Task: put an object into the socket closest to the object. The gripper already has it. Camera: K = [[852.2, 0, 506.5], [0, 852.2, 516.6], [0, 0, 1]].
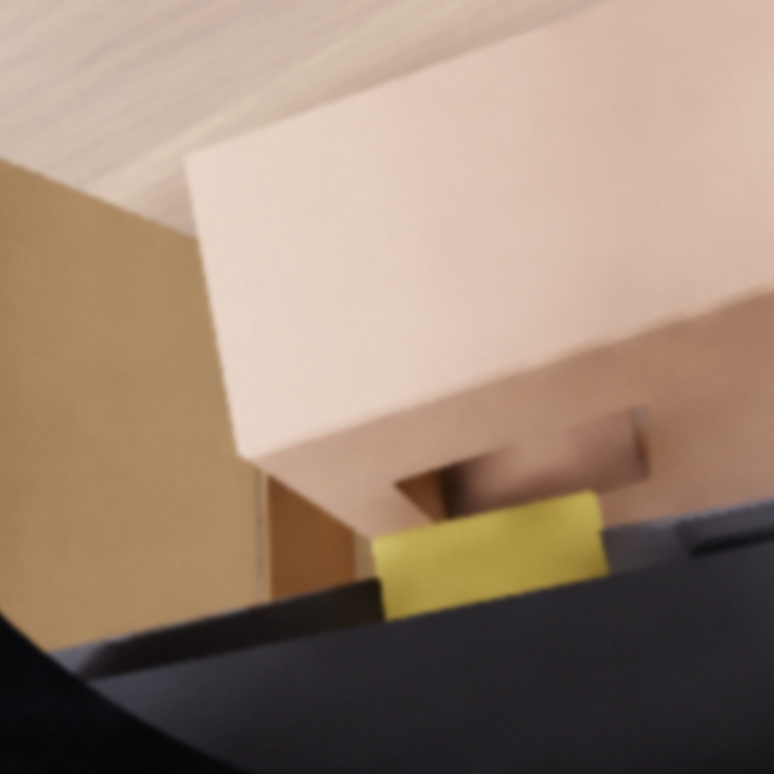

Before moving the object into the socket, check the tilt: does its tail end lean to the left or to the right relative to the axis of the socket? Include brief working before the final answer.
Leading end at (495, 532)
10 mm back along its center line: (508, 600)
If it were straight, that would be at (513, 599)
The difference has a component of 5.2 px to the left
At about 7.11 px/mm, that's 5.2 / 7.11 = 0.7 mm
Its tail end leans asin(0.7 / 10) = 4° that way, so its leading end points to the right
Final answer: left
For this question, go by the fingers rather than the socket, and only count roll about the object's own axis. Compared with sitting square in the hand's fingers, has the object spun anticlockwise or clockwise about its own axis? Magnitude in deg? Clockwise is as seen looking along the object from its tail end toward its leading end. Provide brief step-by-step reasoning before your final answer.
Across its leading end, its midline runs from (396, 553) to (596, 511)
Square in the fingers, that would run from (396, 553) to (596, 511)
So it's rolled about 0°
Final answer: 0°
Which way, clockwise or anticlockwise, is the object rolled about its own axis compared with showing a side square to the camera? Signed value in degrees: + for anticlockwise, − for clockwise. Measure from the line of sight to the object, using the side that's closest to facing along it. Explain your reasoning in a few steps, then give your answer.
Across its leading end, its midline runs from (396, 553) to (596, 511)
Square to the camera, that would run from (394, 551) to (596, 513)
So it's rolled about 5° anticlockwise
Final answer: 5
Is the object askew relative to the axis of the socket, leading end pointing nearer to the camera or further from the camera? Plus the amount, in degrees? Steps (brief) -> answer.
If it were straight, the object would be seen about 75° from end-on
It's seen about 79° from end-on
Its tail end leans 79 - 75 = 4° further from the camera, so its leading end points nearer to the camera
Final answer: nearer, 4°
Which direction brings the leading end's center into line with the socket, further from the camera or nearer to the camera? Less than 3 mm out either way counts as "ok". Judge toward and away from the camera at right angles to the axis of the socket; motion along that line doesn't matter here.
nearer
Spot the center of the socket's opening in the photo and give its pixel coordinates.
(535, 480)
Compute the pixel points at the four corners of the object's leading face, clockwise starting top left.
(369, 536), (595, 488), (597, 529), (418, 567)
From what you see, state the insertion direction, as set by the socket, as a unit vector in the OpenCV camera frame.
[-0.25, -0.93, 0.27]
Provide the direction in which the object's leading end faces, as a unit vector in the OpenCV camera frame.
[-0.19, -0.96, 0.21]
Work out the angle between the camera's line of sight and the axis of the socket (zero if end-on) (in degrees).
72°
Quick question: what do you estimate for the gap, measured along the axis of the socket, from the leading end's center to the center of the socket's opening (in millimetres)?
4.5 mm
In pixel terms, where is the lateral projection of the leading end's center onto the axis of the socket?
(544, 510)
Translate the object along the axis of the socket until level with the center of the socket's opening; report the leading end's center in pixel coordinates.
(488, 503)
